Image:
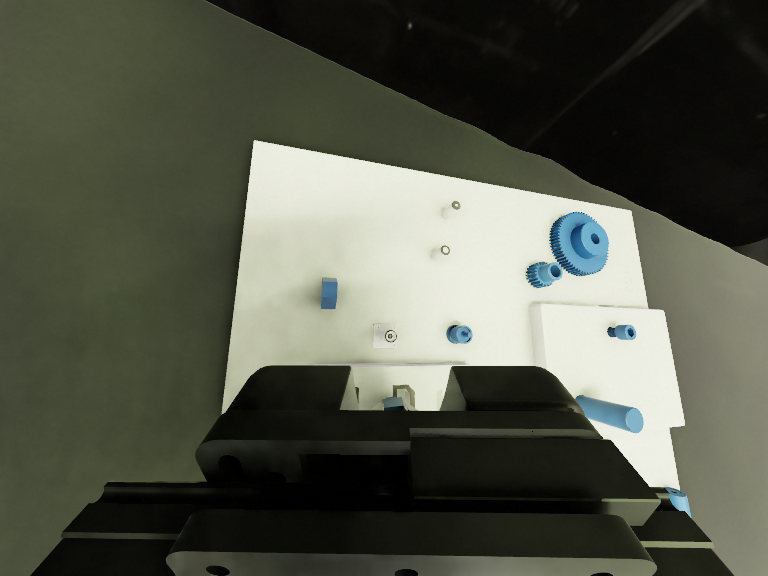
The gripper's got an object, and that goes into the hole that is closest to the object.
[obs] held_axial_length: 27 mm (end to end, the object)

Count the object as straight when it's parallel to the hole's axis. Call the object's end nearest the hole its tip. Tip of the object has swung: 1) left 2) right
2
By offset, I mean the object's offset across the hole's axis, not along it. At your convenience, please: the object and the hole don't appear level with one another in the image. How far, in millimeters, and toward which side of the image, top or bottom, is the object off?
Toward the bottom, 3 mm
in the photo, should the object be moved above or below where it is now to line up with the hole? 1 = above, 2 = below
1
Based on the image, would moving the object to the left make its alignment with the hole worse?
Yes
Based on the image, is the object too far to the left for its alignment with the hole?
Yes
